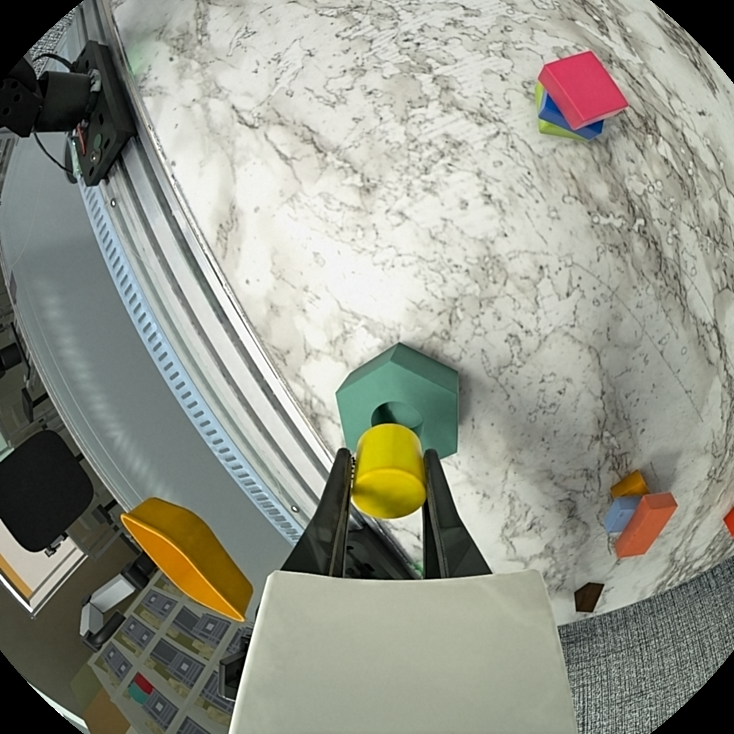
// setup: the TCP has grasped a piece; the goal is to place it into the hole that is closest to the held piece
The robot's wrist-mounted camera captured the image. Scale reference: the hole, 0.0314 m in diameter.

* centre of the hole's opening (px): (396, 424)
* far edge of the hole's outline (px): (390, 444)
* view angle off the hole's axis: 35.7°
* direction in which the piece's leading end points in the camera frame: [0.05, -0.41, 0.91]
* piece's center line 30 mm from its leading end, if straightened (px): (373, 494)
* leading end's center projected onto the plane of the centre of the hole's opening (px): (402, 408)
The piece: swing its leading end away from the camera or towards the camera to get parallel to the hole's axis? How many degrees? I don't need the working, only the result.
towards, 3.2°
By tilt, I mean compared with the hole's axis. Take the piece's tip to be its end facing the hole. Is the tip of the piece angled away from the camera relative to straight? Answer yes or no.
yes
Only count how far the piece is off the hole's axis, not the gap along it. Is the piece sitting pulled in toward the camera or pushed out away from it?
Pulled in toward the camera, 12.0 mm.
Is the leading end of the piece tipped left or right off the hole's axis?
left
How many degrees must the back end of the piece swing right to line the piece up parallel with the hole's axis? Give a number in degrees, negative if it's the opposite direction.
-11.8
